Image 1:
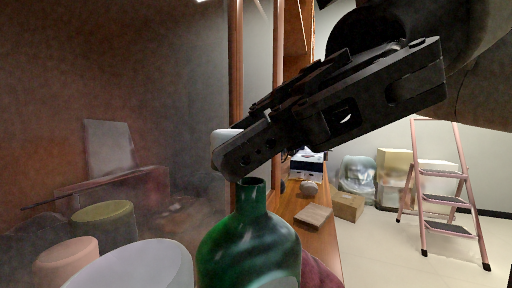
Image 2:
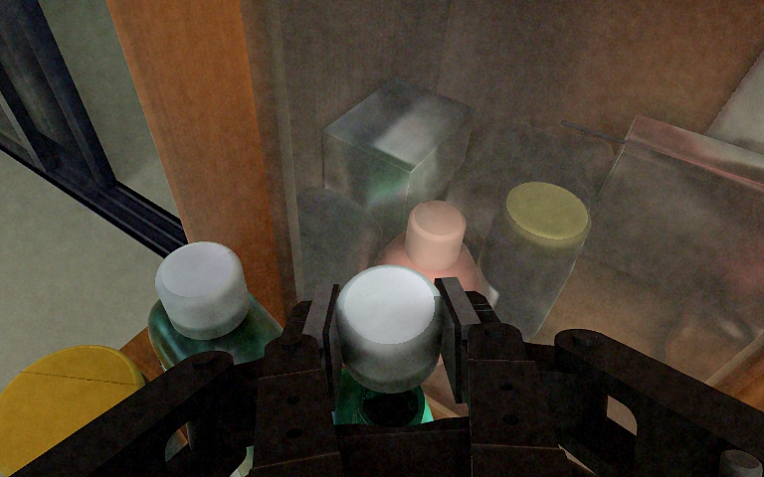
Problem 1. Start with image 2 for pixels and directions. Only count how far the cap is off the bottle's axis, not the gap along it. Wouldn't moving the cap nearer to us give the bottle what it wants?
Yes
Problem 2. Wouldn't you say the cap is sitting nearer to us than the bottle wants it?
No
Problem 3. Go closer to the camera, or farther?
Closer.
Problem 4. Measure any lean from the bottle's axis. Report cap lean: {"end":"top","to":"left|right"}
{"end":"top","to":"left"}
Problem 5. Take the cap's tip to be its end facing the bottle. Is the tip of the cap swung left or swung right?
It's swung right.
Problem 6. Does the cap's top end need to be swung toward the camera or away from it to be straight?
The top end needs to be swung away from the camera.
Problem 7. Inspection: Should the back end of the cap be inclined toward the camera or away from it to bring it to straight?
The back end should be inclined 2° away from the camera.
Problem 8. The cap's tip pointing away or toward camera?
away
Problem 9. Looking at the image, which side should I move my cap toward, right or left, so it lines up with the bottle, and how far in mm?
Right, 2.6 mm
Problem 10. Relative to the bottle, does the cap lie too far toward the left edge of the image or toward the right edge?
It lies too far toward the left edge.
